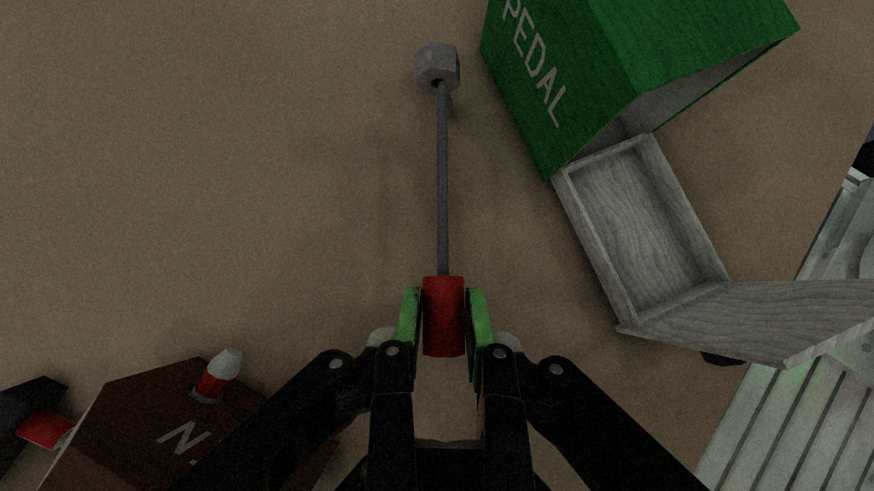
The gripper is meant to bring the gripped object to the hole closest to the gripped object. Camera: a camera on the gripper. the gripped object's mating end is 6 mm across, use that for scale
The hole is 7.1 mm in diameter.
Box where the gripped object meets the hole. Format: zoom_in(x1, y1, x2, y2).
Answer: zoom_in(390, 50, 490, 150)
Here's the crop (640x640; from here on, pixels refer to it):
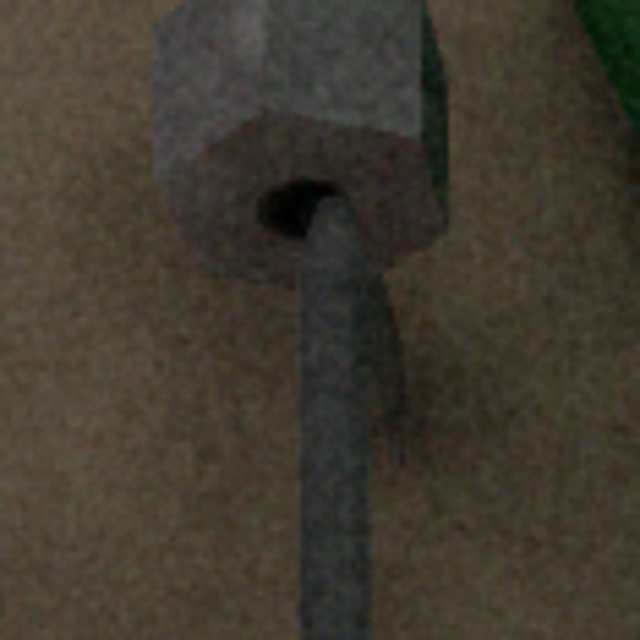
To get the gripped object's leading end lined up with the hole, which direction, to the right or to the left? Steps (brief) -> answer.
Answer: Leading end at (331, 201), hole at (305, 209)
Gap along the axis ≈ 3.0 mm
Pushed straight in, it lands at (331, 169)
Its miss has a component of 26.7 px to the right
Scale that way ≈ 11.49 px/mm
Offset = 26.7 / 11.49 = 2.3 mm
=> Left
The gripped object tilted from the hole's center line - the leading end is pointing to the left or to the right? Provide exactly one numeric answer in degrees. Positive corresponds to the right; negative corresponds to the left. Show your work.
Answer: Leading end at (331, 201)
30 mm back along its center line: (333, 530)
If it were straight, that would be at (335, 532)
The difference has a component of 1.8 px to the left
At about 11.98 px/mm, that's 1.8 / 11.98 = 0.2 mm
Its rear end leans asin(0.2 / 30) = 0° that way
=> 0
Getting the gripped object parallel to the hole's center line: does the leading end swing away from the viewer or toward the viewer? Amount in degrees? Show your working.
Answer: If it were straight, the gripped object would be seen about 55° from end-on
It's seen about 54° from end-on
Its rear end leans 55 - 54 = 1° toward the viewer, so its leading end points away from the viewer
=> Toward, 1°
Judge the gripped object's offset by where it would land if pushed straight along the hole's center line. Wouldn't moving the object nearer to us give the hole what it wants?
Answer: No
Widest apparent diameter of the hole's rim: 81 px
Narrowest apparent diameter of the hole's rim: 51 px
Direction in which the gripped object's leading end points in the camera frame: [0.00, -0.99, 0.15]
